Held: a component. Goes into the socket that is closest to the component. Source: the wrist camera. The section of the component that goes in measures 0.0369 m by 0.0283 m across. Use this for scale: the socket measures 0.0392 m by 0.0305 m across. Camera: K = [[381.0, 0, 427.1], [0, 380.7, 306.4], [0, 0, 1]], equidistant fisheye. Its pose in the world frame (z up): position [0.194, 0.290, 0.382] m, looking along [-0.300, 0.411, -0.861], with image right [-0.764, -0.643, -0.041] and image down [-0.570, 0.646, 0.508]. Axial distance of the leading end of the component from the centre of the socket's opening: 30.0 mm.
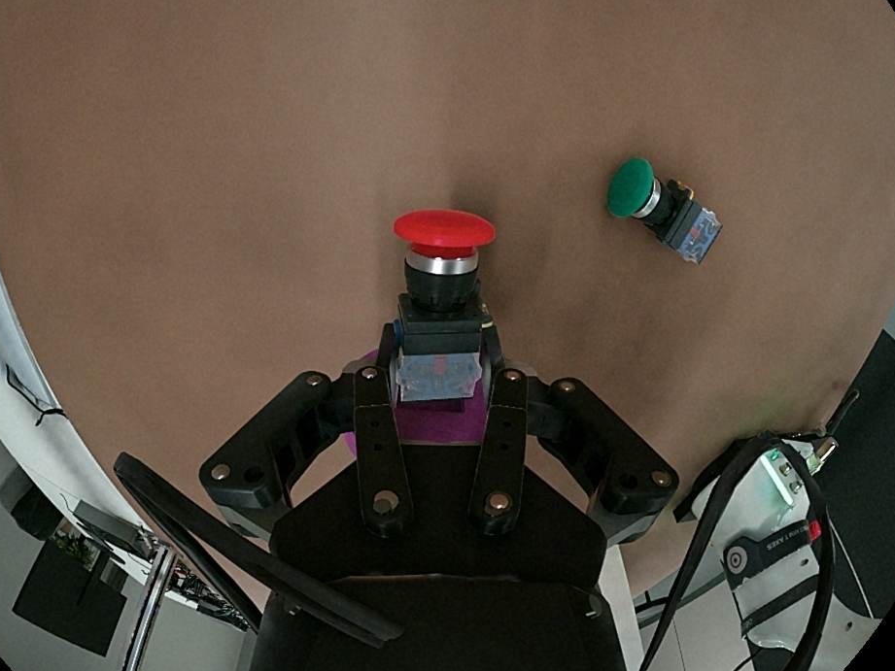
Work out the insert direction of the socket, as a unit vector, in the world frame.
[-0.60, 0.80, 0.00]

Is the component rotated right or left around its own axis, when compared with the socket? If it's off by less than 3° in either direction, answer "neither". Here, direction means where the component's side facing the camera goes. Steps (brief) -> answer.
Across its leading end, its midline runs from (397, 385) to (464, 382)
Matched to the socket, that would run from (397, 381) to (465, 386)
So it's rolled about 11° right
Answer: Right

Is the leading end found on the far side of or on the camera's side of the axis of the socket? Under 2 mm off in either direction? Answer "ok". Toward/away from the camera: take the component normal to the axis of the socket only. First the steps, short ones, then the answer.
Leading end at (431, 384), socket at (430, 391)
Gap along the axis ≈ 30.0 mm
Pushed straight in, it lands at (427, 426)
Its miss has a component of 34.2 px towards the camera
Scale that way ≈ 1.29 px/mm
Offset = 34.2 / 1.29 = 26.5 mm
Answer: Camera's side

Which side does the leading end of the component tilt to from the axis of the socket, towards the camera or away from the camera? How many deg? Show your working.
If it were straight, the component would be seen about 48° from end-on
It's seen about 52° from end-on
Its rear end leans 52 - 48 = 4° away from the camera, so its leading end points towards the camera
Answer: Towards, 4°

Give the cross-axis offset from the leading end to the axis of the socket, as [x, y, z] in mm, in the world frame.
[-0.3, -0.2, -26.5]

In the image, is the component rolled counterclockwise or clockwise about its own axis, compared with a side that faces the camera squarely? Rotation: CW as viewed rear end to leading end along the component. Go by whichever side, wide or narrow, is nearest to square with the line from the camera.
Counterclockwise

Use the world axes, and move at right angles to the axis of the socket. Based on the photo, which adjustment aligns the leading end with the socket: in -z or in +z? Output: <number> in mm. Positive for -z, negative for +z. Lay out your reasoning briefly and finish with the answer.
Move right ≈ -0.4 mm, along [-0.80, -0.60, 0.03]
Move away from the camera ≈ 26.5 mm, along [-0.02, -0.02, -1.00]
z: -0.4 × 0.03 + 26.5 × -1.0 = -26.5 mm
Answer: 26.5

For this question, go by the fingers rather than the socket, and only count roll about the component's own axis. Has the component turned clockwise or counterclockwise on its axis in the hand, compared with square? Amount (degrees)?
Counterclockwise, 11°
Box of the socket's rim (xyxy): [393, 372, 465, 413]
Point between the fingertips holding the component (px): (438, 339)
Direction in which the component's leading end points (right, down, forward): [-0.06, 0.89, 0.44]
